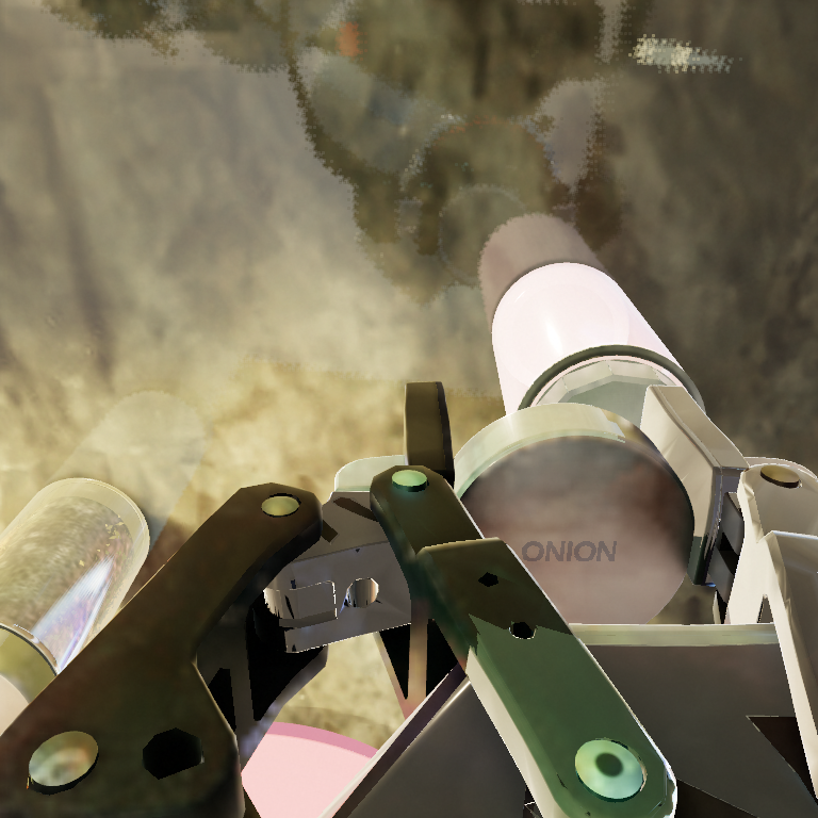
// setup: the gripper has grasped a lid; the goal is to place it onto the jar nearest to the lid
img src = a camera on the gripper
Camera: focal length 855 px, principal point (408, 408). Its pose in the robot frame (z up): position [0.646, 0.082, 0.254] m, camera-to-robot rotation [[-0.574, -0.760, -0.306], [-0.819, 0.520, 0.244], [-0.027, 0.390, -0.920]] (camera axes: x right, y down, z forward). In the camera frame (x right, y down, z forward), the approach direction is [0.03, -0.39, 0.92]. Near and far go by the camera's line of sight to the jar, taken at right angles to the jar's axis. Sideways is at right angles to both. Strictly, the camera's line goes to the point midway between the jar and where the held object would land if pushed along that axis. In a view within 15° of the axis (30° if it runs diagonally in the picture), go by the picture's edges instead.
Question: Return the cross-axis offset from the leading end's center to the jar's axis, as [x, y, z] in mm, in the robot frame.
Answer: [-12.1, -12.9, 0.0]
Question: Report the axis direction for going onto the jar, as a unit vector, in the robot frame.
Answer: [0.00, 0.00, -1.00]
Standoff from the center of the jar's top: 28.8 mm
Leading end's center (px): (553, 513)
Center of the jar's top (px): (618, 456)
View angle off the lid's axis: 31°
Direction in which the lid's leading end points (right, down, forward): [-0.04, -0.38, 0.93]
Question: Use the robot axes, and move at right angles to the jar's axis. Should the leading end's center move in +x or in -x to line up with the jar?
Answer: -x
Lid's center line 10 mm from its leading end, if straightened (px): (561, 542)
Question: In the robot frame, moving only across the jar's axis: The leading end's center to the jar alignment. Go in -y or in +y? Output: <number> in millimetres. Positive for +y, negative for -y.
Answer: -12.9
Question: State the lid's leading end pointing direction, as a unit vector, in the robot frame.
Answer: [0.02, 0.06, -1.00]
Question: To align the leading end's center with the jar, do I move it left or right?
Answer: Right
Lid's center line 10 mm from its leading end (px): (565, 542)
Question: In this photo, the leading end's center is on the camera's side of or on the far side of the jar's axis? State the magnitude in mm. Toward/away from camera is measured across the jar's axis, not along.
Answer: 8.8 mm to the camera's side
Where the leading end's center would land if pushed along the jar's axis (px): (536, 445)
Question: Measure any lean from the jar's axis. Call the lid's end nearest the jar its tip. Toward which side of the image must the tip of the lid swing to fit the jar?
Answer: Right
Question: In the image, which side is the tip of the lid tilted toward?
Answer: Left
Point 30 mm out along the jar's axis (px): (651, 530)
